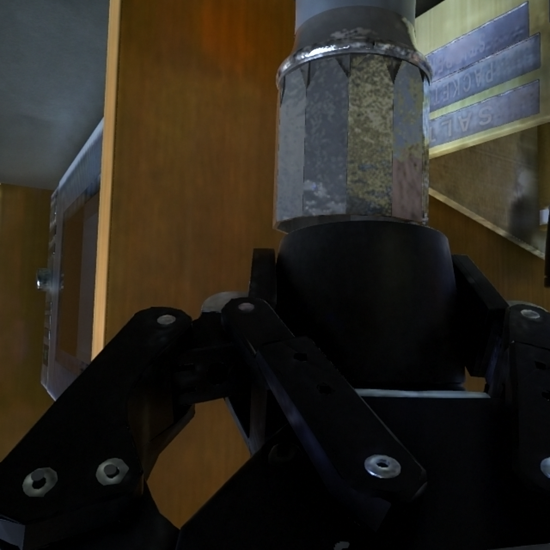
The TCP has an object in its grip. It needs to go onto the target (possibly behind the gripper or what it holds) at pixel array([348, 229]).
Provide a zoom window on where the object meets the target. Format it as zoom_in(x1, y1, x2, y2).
zoom_in(130, 160, 470, 500)
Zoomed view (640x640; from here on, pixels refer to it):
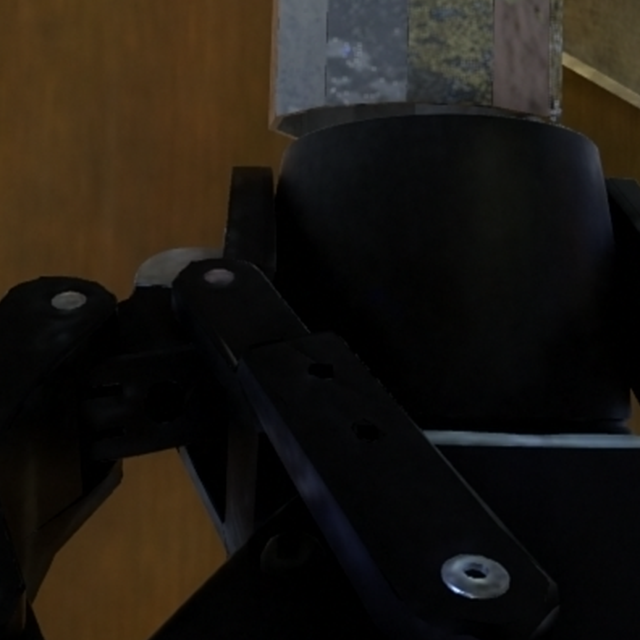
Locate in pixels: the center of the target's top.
(411, 131)
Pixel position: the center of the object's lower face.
(436, 154)
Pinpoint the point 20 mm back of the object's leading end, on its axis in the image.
(436, 274)
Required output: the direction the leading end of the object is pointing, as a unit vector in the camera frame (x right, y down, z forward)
[0.02, -0.98, 0.17]
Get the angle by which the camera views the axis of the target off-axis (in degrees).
80°
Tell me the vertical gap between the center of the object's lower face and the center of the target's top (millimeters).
5.2 mm
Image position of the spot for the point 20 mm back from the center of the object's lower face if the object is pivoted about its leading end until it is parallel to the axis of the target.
(434, 275)
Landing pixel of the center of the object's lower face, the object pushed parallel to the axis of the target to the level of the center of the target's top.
(436, 123)
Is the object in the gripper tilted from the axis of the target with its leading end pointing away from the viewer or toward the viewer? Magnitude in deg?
away, 5°
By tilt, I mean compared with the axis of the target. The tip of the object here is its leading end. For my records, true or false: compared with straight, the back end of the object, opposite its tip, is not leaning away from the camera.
True
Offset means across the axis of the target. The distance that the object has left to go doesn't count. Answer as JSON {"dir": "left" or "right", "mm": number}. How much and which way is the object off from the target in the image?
{"dir": "right", "mm": 4.2}
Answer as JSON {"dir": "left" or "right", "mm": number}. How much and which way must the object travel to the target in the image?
{"dir": "left", "mm": 4.2}
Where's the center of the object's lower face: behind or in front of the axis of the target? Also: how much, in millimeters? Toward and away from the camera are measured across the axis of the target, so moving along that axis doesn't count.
in front, 7.4 mm
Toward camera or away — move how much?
7.4 mm away from the camera.
